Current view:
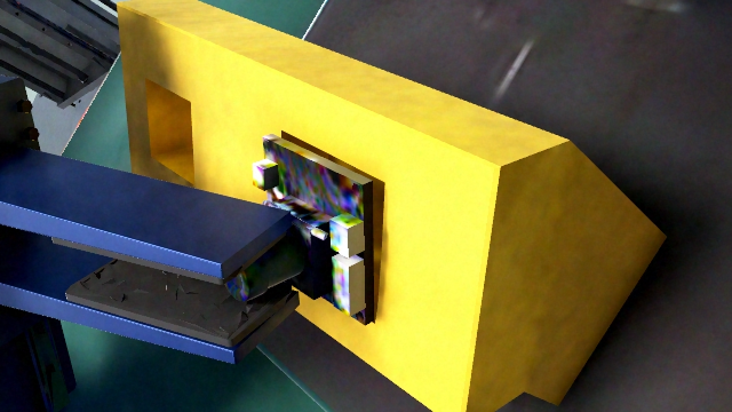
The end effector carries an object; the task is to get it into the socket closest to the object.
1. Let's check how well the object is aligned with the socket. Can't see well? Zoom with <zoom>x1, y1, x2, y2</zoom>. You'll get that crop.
<zoom>160, 60, 510, 410</zoom>
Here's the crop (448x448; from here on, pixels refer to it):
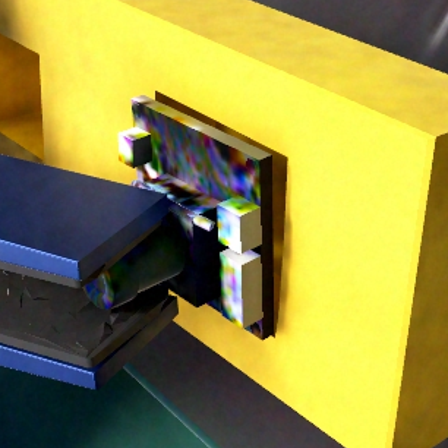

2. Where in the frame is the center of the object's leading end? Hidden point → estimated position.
(207, 212)

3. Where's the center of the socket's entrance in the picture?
(214, 212)

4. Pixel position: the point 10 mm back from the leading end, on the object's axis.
(166, 229)

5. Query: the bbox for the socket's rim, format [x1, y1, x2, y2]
[154, 89, 289, 339]

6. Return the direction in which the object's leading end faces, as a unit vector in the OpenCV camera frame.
[0.74, -0.32, 0.59]

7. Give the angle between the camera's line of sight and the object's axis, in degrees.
57°

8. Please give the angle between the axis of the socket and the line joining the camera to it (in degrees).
55°

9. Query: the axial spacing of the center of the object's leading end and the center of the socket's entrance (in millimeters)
1.7 mm

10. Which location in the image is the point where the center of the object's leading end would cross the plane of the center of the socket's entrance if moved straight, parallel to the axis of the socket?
(214, 209)

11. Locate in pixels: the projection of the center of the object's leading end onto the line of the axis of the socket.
(207, 214)

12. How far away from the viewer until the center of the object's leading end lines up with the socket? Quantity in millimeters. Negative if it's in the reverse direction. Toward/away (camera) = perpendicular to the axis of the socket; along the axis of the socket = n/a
0.2

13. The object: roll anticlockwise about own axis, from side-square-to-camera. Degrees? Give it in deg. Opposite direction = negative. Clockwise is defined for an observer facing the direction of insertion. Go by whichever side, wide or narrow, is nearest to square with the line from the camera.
-35

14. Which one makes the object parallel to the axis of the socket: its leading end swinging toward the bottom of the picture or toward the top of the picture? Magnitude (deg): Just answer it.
down, 2°

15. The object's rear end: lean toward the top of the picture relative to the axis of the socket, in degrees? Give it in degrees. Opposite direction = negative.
-2

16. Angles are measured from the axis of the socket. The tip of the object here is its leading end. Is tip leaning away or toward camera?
toward

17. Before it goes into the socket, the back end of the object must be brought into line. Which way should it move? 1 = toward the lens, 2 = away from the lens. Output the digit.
1
